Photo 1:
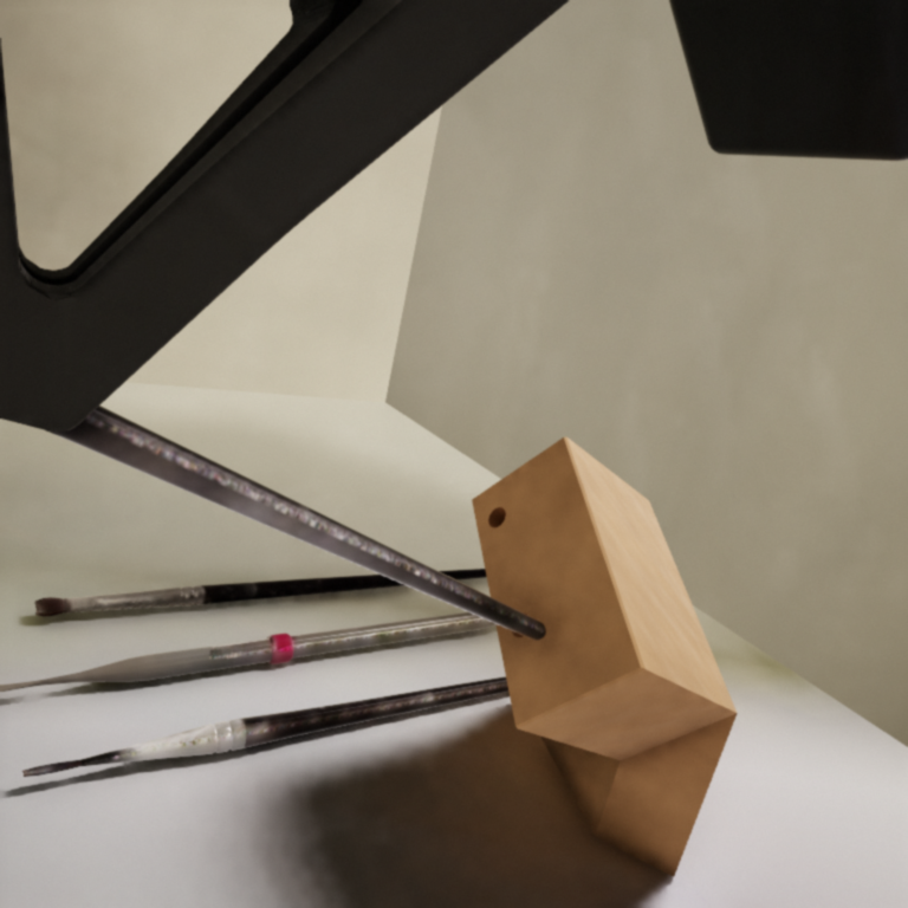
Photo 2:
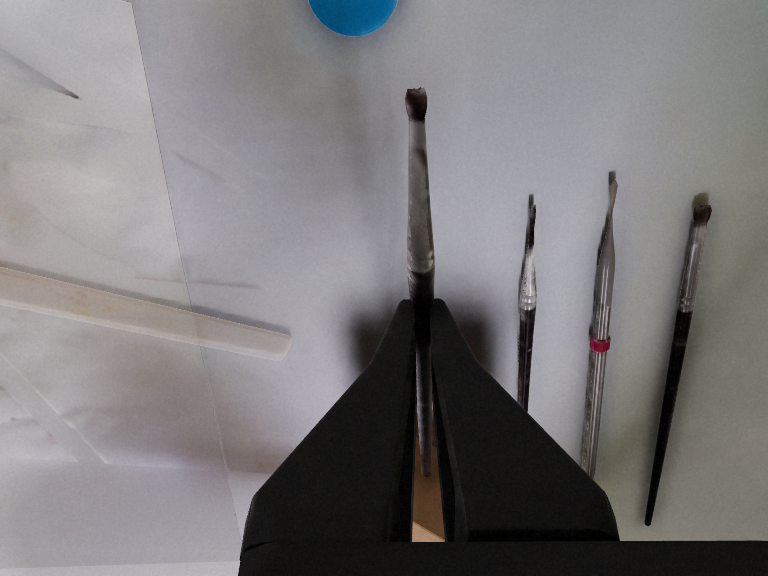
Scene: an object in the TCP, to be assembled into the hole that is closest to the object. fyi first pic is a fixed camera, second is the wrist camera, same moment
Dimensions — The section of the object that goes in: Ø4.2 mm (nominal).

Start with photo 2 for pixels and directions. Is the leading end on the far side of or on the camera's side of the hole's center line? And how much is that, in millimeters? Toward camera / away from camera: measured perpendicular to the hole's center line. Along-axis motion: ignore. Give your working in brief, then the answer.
Photo 2: leading end at [426, 473], hole at [443, 469]
Photo 1: leading end at [541, 632], hole at [520, 625]
Let g be the gap along the axis, d the offset away from photo 2's camera, and s the offset to the right in photo 2
s ≈ -6.2 mm
In photo 2 it looks -2.3 mm out along the axis: 0.37 g + 0.93 d + 0.03 s = -2.3
In photo 1 it looks -4.4 mm out along the axis: 0.66 g + 0.26 d + 0.7 s = -4.4
Solving: g = 1.0 mm, d = -2.7 mm
=> 2.7 mm to the camera's side
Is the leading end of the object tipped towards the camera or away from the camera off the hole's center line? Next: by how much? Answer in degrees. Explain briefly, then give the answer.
Leading end at [426, 473]
50 mm back along its center line: [425, 414]
If it were straight, that would be at [428, 413]
The difference has a component of 1.1 px towards the camera
At about 2.96 px/mm, that's 1.1 / 2.96 = 0.4 mm
Its tail end leans asin(0.4 / 50) = 0° that way
=> 0°
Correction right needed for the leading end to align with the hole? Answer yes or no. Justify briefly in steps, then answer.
Leading end at [426, 473], hole at [443, 469]
Gap along the axis ≈ 1.0 mm
Pushed straight in, it lands at [426, 474]
Its miss has a component of 16.7 px left
Scale that way ≈ 2.69 px/mm
Offset = 16.7 / 2.69 = 6.2 mm
=> yes
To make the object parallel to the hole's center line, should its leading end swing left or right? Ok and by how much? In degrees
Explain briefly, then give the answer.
Leading end at [426, 473]
50 mm back along its center line: [425, 414]
If it were straight, that would be at [428, 413]
The difference has a component of 2.9 px left
At about 3.24 px/mm, that's 2.9 / 3.24 = 0.9 mm
Its tail end leans asin(0.9 / 50) = 1° that way, so its leading end points right
=> 1° left
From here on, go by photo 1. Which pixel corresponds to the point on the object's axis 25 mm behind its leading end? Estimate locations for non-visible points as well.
[459, 594]
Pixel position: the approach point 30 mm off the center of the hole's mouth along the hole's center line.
[418, 578]
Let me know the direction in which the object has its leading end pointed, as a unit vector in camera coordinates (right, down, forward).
[0.66, 0.43, 0.62]
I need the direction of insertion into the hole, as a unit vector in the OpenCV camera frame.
[0.67, 0.43, 0.60]
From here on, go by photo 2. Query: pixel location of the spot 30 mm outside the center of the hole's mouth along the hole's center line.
[446, 435]
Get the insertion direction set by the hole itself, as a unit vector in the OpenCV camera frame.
[0.04, 0.60, 0.80]
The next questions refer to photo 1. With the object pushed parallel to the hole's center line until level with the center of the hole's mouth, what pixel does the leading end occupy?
[544, 634]
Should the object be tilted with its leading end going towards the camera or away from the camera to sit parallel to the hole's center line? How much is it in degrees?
1° towards
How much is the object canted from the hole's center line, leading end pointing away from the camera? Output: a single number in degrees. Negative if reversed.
1
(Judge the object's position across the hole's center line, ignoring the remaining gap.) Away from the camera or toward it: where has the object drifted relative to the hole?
Toward it
